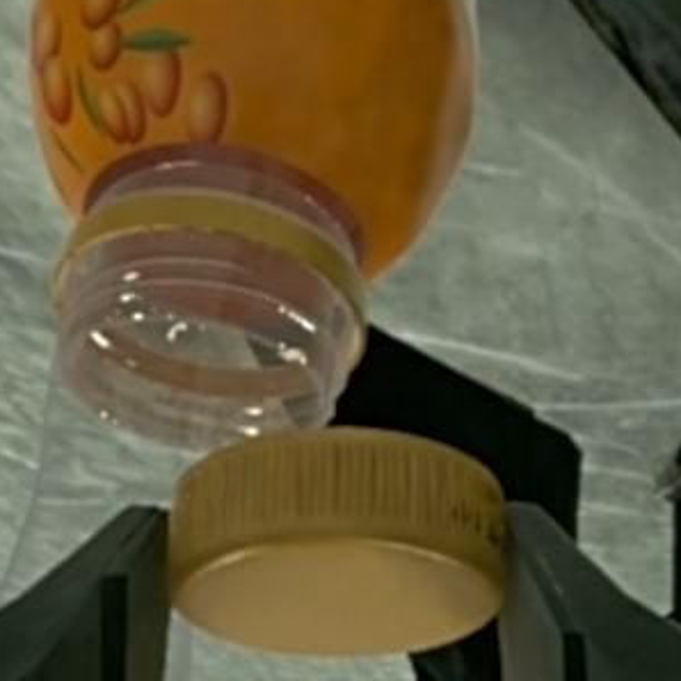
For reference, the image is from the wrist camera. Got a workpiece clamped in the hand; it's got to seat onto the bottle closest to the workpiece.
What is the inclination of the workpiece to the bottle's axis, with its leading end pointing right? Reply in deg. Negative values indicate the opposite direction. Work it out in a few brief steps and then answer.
Leading end at (338, 507)
10 mm back along its center line: (337, 584)
If it were straight, that would be at (329, 584)
The difference has a component of 8.0 px right
At about 8.43 px/mm, that's 8.0 / 8.43 = 0.9 mm
Its rear end leans asin(0.9 / 10) = 5° that way, so its leading end points left
Answer: -5
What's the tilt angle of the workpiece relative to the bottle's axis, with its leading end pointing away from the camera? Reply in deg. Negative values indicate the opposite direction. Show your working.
If it were straight, the workpiece would be seen about 66° from end-on
It's seen about 65° from end-on
Its rear end leans 66 - 65 = 1° towards the camera, so its leading end points away from the camera
Answer: 1
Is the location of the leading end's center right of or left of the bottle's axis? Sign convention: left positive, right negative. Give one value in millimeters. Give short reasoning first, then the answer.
Leading end at (338, 507), bottle at (196, 392)
Gap along the axis ≈ 12.5 mm
Pushed straight on, it lands at (348, 419)
Its miss has a component of 154.1 px right
Scale that way ≈ 7.96 px/mm
Offset = 154.1 / 7.96 = 19.4 mm
Answer: -19.4
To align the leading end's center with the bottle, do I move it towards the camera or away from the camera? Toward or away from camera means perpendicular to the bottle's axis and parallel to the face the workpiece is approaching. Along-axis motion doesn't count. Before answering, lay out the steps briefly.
Leading end at (338, 507), bottle at (196, 392)
Gap along the axis ≈ 12.5 mm
Pushed straight on, it lands at (348, 419)
Its miss has a component of 3.6 px away from the camera
Scale that way ≈ 3.81 px/mm
Offset = 3.6 / 3.81 = 0.9 mm
Answer: towards
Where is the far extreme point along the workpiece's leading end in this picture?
(320, 570)
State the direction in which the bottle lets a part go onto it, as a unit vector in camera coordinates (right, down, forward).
[0.08, -0.87, 0.48]
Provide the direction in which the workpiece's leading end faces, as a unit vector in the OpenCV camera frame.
[-0.01, -0.87, 0.49]
